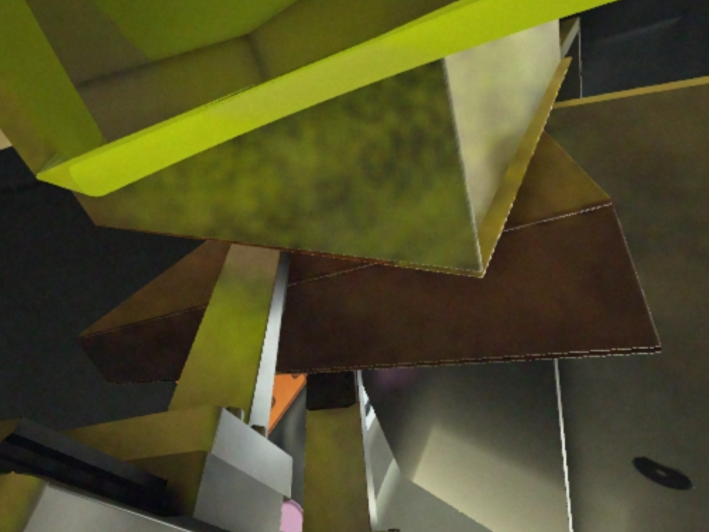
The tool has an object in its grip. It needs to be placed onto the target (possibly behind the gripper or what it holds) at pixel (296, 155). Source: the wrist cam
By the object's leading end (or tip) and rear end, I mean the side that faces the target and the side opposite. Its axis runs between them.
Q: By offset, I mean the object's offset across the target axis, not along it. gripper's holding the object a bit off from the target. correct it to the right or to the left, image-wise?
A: to the right

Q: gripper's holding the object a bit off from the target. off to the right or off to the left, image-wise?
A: to the left

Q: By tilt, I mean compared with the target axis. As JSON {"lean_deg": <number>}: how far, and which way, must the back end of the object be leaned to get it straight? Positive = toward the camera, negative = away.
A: {"lean_deg": -11}

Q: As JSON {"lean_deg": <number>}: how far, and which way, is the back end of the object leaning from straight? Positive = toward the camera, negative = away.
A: {"lean_deg": 11}

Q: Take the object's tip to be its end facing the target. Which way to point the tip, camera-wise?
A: Toward the camera.

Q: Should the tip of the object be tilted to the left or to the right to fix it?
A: The tip should be tilted to the right.

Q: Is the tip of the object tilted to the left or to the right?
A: The tip is tilted to the left.

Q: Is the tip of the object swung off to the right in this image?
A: No.
